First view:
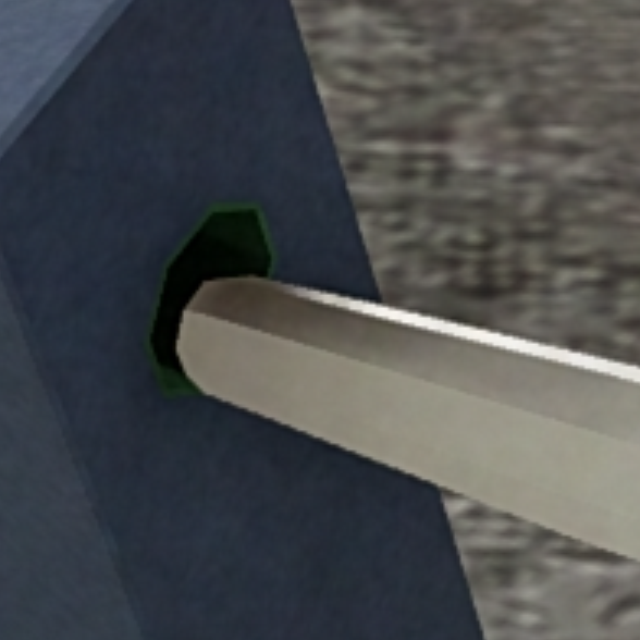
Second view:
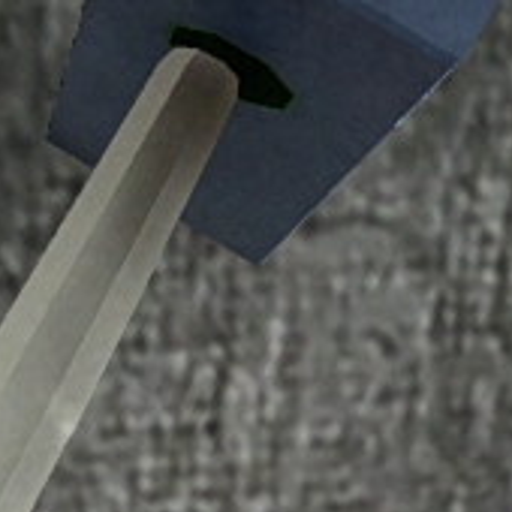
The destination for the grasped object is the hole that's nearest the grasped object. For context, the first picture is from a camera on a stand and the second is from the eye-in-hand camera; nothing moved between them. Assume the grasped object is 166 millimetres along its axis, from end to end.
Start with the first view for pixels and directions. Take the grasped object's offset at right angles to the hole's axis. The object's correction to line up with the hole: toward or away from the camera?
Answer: Away

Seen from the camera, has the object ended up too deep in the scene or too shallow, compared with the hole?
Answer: Too shallow

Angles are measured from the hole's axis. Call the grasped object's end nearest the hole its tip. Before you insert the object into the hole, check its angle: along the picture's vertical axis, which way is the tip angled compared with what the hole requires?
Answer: Down

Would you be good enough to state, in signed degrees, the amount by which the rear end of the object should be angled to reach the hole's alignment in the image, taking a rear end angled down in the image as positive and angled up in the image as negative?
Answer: +4°

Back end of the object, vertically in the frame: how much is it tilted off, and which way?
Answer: 4°, up

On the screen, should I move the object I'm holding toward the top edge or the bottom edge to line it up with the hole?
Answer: top

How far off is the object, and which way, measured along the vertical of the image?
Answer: 2 mm toward the bottom
